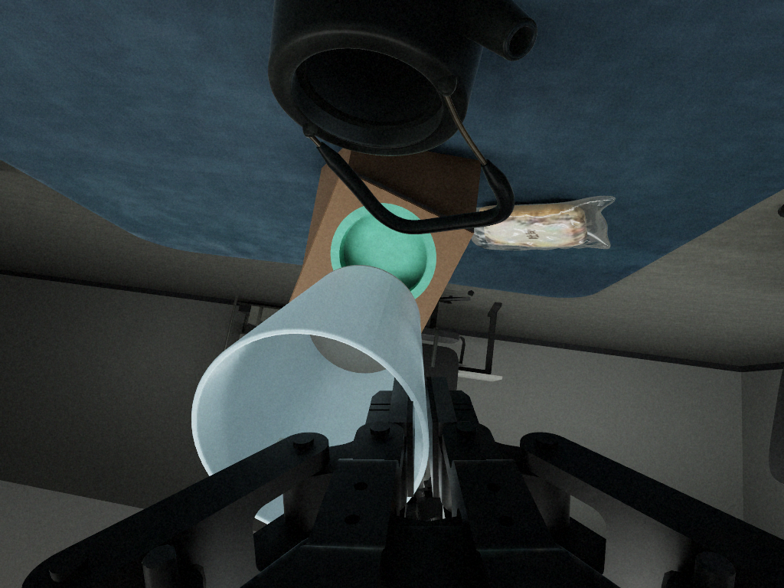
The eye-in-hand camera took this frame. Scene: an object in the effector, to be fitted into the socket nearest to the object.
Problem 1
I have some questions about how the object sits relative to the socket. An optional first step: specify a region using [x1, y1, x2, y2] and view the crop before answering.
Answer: [200, 100, 520, 420]
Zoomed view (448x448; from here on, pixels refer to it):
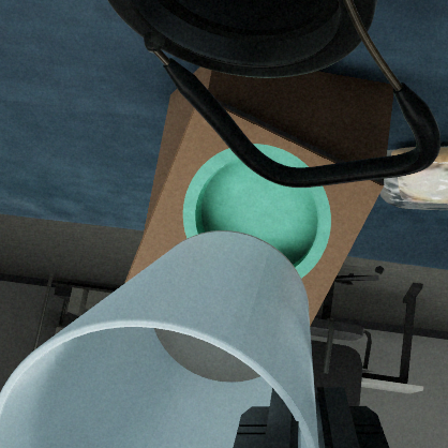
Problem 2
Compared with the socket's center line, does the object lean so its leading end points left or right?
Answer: Left
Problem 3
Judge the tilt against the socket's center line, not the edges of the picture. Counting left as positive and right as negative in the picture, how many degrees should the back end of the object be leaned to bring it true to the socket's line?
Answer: 3.4°
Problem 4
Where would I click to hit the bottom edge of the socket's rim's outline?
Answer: (256, 279)
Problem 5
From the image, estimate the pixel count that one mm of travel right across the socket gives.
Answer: 1.9
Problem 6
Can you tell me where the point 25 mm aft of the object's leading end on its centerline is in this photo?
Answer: (215, 335)
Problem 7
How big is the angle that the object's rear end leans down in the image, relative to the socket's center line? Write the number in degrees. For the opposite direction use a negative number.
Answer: 0.5
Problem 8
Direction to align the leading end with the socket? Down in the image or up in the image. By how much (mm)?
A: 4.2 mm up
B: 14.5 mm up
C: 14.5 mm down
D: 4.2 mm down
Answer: B
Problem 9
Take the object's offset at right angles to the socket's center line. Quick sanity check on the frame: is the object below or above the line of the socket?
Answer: Below
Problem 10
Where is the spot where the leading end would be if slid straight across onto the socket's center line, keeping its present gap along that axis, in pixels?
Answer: (211, 272)
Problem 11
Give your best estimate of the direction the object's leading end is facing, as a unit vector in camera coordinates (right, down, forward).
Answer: [0.10, -0.30, 0.95]
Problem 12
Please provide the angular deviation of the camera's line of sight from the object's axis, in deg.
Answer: 23.0
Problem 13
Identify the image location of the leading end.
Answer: (227, 309)
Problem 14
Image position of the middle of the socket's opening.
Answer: (255, 220)
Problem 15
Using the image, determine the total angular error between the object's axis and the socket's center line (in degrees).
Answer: 3.5
